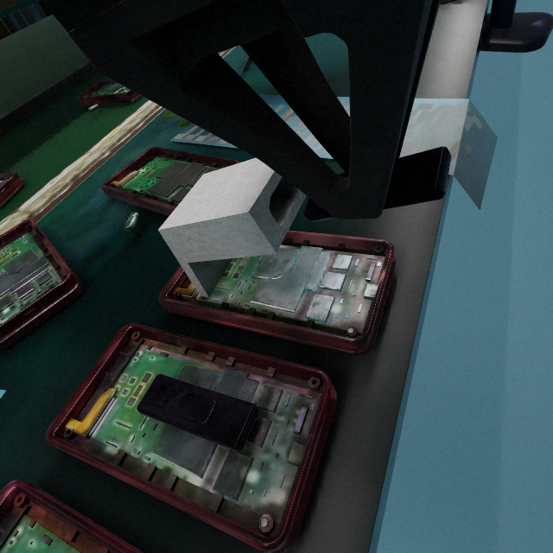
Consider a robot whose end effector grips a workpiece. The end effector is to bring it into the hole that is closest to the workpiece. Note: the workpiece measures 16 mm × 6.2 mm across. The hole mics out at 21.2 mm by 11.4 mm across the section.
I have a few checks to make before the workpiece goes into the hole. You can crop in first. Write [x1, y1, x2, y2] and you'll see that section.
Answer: [243, 40, 553, 350]
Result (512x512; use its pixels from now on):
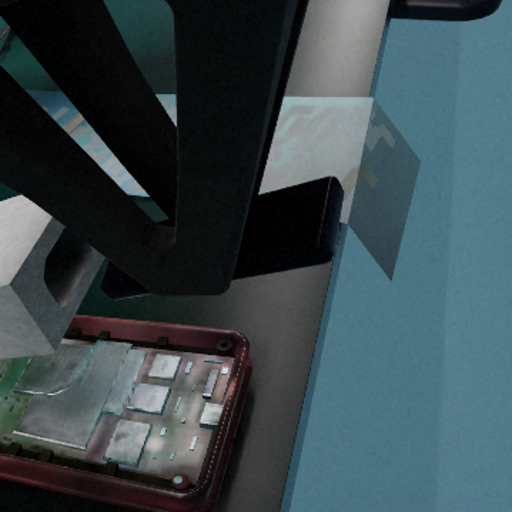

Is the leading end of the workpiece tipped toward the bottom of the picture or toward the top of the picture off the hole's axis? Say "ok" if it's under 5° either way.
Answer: ok

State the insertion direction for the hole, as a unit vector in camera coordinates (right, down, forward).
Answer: [-0.80, 0.04, 0.60]

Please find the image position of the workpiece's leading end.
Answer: (112, 266)

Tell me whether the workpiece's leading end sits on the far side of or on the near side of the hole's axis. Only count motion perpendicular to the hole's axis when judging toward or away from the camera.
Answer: near side

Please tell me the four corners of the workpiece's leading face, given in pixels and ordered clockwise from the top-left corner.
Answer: (115, 229), (129, 245), (109, 304), (95, 289)

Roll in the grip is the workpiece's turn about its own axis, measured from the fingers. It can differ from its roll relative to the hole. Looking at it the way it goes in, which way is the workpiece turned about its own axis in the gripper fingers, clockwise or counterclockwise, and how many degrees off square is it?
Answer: 6.0° counterclockwise

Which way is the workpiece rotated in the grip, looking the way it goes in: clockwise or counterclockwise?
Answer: counterclockwise

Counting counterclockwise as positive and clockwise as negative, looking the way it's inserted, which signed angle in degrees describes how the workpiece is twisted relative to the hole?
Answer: 12.3°

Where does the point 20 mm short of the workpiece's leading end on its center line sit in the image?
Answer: (195, 248)

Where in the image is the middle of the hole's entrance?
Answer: (68, 262)

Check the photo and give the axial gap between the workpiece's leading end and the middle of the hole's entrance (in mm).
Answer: 11.9

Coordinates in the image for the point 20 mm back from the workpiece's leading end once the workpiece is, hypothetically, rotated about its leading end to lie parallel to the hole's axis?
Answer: (200, 249)

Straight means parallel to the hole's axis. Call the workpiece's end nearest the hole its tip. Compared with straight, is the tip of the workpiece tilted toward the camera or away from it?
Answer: The tip is tilted 5.3° away from the camera.

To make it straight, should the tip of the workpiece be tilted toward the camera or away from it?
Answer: The tip should be tilted 5.3° toward the camera.

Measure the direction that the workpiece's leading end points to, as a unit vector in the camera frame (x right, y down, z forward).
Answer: [-0.73, 0.04, 0.68]

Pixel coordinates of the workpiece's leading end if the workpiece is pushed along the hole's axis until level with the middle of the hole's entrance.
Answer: (67, 275)

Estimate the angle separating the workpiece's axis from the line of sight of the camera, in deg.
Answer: 54.2
